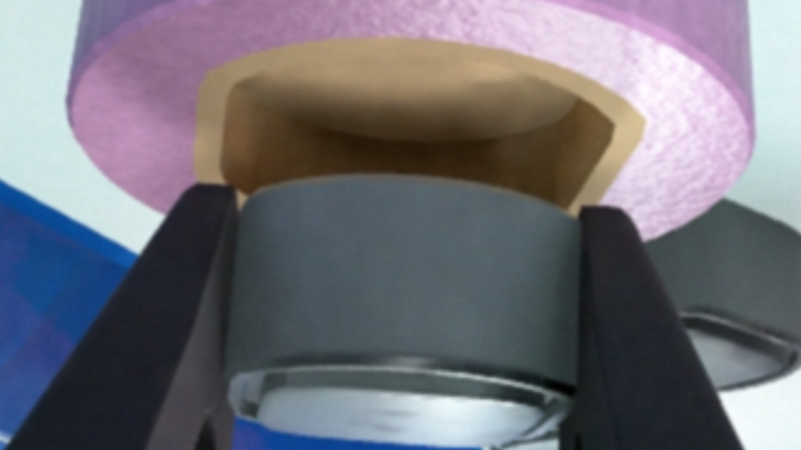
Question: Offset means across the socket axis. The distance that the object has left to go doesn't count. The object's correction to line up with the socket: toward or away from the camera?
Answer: Toward

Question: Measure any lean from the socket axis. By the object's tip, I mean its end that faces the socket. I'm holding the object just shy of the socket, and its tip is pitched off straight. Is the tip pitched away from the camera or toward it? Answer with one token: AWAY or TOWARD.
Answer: TOWARD

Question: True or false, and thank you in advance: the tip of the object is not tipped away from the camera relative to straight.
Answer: True
